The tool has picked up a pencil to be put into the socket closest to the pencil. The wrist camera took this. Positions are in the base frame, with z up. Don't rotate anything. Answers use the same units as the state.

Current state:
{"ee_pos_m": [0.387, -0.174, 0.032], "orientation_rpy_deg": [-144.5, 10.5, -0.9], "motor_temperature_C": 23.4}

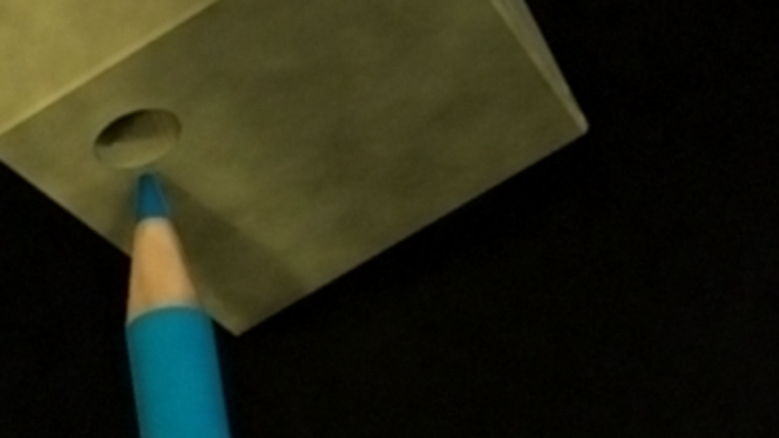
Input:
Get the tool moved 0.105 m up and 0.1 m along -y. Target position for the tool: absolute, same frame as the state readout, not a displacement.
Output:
[0.387, -0.274, 0.137]
